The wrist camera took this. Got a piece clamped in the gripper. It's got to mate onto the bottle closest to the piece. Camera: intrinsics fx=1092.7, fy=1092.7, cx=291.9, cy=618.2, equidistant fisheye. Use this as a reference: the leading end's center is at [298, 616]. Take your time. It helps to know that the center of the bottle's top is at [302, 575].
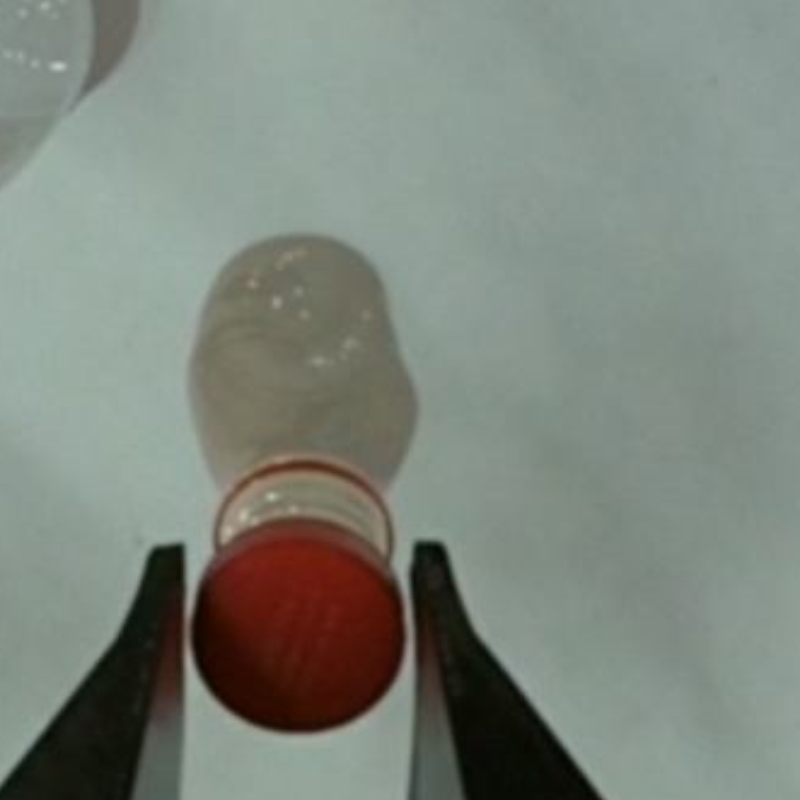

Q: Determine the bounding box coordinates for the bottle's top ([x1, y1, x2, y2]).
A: [223, 507, 382, 636]

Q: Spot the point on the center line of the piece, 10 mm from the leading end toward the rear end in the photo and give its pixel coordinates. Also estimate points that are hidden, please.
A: [297, 640]

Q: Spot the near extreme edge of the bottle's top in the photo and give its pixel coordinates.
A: [304, 506]

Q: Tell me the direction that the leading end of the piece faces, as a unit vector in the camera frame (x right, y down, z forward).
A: [0.03, -0.43, 0.90]

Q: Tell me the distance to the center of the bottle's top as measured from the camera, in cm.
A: 23.2 cm

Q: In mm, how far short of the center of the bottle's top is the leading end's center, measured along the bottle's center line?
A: 26.4 mm

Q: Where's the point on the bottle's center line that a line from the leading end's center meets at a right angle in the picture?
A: [301, 656]

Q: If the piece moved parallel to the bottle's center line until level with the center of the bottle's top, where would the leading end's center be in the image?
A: [300, 535]

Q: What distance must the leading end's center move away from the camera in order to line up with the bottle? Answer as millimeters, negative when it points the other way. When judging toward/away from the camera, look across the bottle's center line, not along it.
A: 10.1

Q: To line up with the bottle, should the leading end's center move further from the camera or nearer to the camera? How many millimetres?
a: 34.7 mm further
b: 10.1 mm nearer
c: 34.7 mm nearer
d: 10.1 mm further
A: d

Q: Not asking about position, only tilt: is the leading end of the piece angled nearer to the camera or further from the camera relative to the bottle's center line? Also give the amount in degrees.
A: 13 degrees further

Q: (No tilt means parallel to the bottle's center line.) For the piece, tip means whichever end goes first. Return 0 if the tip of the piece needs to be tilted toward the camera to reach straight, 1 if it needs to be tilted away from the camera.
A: 0
